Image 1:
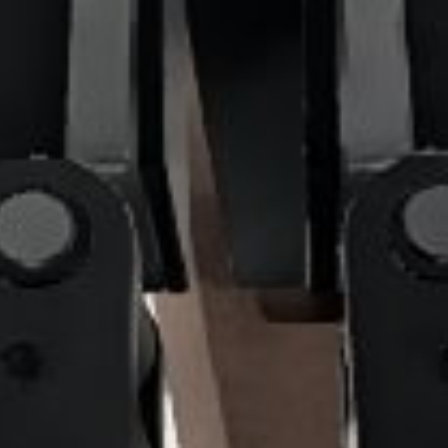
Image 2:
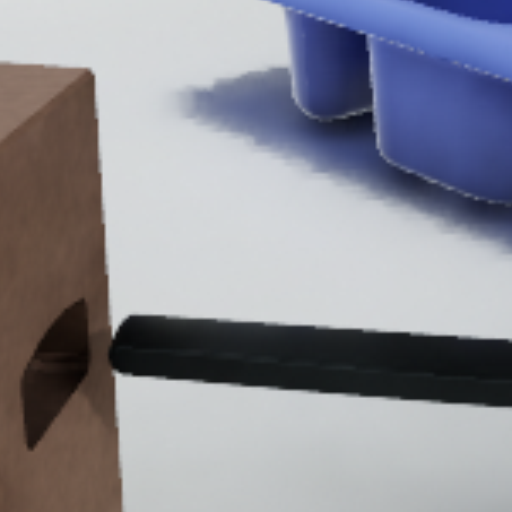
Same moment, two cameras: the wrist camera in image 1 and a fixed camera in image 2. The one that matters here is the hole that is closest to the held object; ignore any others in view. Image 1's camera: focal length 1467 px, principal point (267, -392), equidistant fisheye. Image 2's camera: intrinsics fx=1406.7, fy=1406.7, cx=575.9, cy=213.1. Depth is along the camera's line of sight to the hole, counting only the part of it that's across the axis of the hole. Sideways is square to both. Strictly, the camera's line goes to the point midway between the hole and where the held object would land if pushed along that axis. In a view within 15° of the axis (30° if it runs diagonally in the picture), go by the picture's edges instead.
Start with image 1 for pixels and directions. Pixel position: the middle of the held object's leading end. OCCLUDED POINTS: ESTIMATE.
(274, 281)

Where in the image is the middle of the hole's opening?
(323, 288)

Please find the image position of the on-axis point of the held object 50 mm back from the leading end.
(255, 34)

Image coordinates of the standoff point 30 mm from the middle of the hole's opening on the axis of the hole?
(373, 176)

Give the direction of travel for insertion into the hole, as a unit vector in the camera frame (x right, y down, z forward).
[-0.15, 0.77, 0.62]

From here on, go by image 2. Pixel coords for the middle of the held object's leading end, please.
(112, 341)

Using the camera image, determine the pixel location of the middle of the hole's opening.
(57, 366)

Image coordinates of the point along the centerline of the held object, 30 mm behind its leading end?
(408, 362)

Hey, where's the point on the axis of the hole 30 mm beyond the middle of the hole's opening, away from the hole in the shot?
(367, 387)

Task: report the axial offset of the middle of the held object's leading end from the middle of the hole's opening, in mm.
3.1 mm

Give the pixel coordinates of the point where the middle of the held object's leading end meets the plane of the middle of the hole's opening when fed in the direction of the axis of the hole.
(81, 338)

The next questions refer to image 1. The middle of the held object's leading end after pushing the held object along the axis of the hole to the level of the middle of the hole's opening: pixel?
(270, 291)

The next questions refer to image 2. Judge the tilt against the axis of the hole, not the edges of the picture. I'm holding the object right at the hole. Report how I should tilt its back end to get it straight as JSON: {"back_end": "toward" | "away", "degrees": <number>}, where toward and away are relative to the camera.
{"back_end": "toward", "degrees": 11.4}

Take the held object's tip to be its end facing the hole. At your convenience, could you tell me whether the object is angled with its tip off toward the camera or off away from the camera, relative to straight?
Toward

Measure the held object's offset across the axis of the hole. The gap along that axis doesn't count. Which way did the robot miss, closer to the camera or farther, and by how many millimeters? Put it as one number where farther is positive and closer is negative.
+6.1 mm

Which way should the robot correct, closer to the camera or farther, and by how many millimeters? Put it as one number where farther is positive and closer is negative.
-6.1 mm

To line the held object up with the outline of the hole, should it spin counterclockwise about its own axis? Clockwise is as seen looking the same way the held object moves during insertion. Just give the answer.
yes

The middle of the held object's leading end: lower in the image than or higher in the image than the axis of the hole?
higher

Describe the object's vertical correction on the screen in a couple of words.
Move it down

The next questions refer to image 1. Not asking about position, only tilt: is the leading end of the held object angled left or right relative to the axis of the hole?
right

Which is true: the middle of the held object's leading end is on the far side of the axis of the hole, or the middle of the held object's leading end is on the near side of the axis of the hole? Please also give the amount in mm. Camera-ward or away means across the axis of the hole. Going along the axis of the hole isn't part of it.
near side, 3.1 mm
